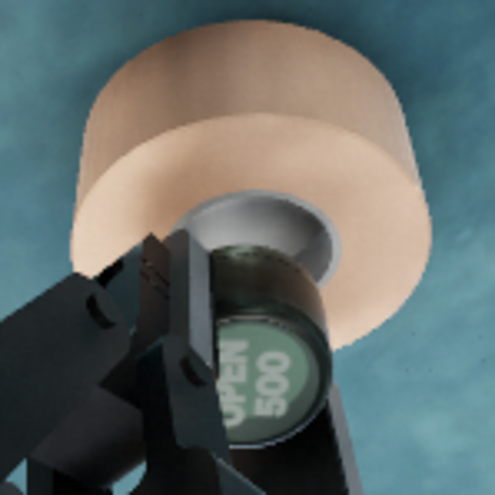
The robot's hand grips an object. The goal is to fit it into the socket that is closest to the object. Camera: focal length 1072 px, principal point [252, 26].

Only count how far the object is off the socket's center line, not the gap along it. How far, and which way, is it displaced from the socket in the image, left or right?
3 mm left
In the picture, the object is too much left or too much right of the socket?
Too much left
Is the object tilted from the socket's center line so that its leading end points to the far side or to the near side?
far side
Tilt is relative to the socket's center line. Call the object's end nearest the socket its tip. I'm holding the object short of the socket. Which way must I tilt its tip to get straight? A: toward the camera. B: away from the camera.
A
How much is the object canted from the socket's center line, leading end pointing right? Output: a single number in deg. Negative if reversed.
-1
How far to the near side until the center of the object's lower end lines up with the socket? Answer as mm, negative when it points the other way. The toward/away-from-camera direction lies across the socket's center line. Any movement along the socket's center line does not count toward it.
-2
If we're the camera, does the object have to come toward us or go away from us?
away from us
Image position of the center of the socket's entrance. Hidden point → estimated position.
[252, 255]
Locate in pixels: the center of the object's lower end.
[242, 314]
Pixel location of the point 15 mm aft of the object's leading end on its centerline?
[246, 366]
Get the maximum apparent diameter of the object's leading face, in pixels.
164 px
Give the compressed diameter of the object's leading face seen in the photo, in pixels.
139 px
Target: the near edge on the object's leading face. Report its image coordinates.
[237, 243]
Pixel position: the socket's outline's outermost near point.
[249, 196]
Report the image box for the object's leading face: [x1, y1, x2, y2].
[160, 243, 323, 382]
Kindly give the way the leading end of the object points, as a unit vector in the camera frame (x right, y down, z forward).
[-0.06, -0.33, 0.94]
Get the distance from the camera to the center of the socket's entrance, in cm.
21.3 cm
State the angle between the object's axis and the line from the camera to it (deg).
35 degrees
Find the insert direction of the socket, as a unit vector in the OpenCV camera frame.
[-0.05, -0.57, 0.82]
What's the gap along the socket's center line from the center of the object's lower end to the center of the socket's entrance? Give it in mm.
16 mm
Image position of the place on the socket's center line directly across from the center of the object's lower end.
[257, 320]
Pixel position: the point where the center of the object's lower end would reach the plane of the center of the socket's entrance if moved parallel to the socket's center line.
[238, 249]
